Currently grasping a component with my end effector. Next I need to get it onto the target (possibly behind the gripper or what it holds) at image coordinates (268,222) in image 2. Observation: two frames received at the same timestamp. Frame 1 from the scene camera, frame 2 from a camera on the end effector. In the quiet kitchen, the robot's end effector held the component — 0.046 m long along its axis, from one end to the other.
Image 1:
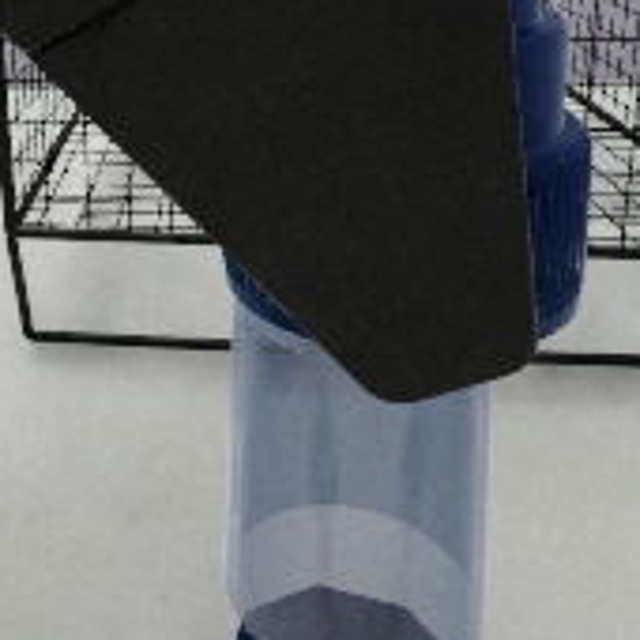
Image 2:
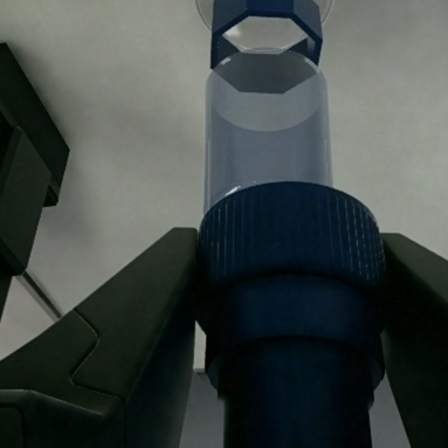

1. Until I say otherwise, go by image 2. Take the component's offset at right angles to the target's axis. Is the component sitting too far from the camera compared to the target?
Yes
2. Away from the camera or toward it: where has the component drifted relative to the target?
Away from it
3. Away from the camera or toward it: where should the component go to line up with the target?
Toward it
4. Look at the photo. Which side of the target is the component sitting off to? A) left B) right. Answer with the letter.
B
